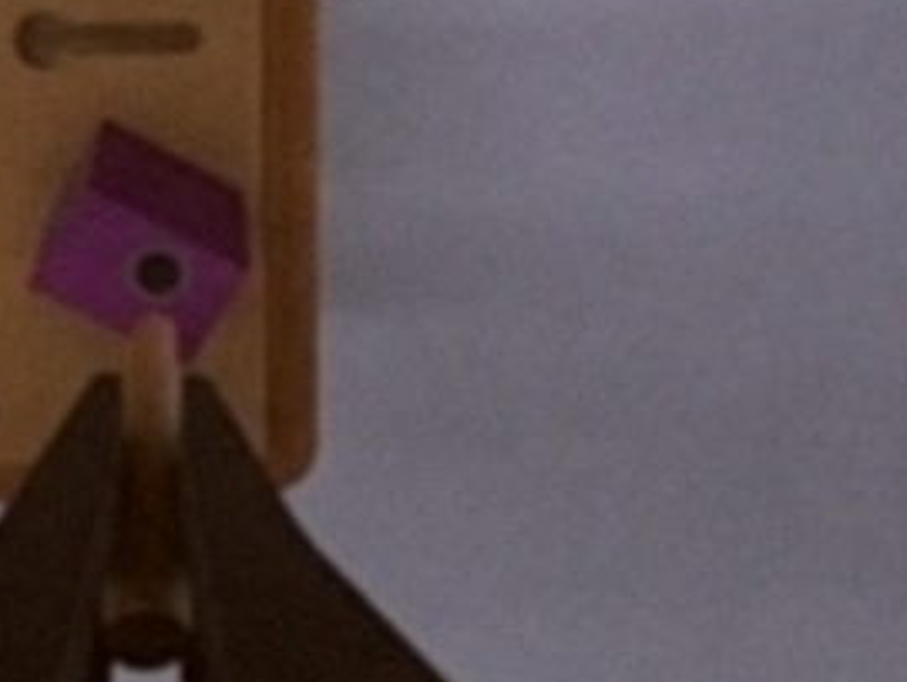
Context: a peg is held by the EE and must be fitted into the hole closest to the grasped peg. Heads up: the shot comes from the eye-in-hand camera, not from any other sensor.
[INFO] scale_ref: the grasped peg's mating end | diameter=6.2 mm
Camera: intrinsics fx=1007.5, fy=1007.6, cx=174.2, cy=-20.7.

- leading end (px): [153, 331]
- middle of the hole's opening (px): [158, 273]
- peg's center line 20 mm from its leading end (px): [150, 455]
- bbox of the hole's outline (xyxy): [133, 250, 183, 295]
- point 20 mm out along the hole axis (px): [152, 359]
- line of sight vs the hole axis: 30°
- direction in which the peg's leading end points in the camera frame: [0.00, -0.32, 0.95]
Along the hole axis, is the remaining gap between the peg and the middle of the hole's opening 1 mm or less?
no
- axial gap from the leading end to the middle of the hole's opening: 17.1 mm
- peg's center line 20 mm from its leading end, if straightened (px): [146, 441]
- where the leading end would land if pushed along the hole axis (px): [158, 260]
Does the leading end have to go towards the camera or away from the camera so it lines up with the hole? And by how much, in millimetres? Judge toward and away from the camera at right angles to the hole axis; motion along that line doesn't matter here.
2.0 mm away
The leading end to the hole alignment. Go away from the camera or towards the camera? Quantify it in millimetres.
2.0 mm away
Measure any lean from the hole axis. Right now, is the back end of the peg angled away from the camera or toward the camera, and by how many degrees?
Away from the camera, 5 degrees
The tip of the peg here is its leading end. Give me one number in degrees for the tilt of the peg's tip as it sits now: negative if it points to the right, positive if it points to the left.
+2°
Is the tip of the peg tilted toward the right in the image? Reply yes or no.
no
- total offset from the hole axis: 2.0 mm
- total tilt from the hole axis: 5°
